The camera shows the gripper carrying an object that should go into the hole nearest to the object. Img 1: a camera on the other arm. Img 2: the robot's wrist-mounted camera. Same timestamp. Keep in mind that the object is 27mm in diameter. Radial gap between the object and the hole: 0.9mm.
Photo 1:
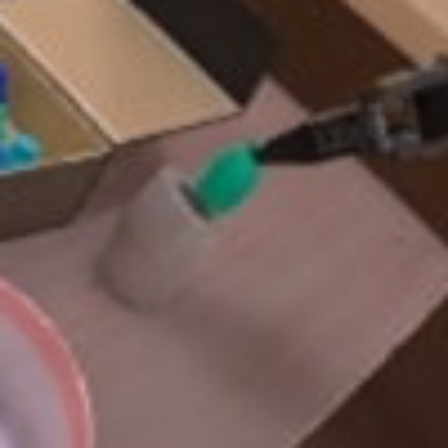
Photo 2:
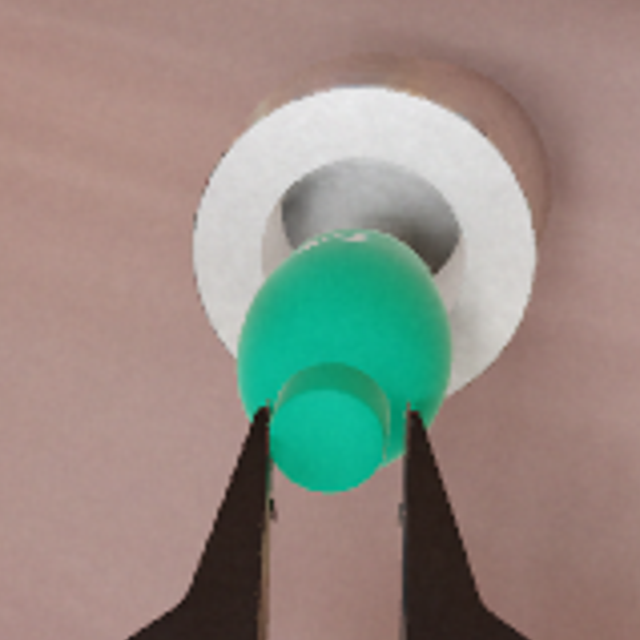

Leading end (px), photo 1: [209, 199]
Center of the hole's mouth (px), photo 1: [195, 201]
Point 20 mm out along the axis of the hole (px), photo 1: [220, 174]
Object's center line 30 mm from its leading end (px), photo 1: [248, 161]
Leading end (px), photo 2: [355, 306]
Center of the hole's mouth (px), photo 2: [362, 258]
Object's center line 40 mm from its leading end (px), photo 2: [326, 440]
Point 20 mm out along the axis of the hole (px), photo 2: [353, 305]
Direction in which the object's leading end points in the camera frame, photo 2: [0.23, -0.25, 0.94]
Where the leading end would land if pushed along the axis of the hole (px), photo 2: [358, 290]
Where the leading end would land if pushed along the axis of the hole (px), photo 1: [200, 208]
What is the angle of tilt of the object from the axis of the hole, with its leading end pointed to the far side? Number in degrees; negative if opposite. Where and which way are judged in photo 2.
-2
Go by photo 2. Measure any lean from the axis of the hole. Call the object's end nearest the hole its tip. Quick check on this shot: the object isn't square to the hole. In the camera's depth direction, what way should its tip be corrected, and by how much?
Away from the camera, 2°
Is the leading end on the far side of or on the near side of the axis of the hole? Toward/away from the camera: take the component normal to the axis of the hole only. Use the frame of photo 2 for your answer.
Far side
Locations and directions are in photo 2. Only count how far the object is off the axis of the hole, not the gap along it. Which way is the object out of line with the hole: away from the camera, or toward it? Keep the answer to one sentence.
It is out of line away from the camera.
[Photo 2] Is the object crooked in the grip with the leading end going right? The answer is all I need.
Yes
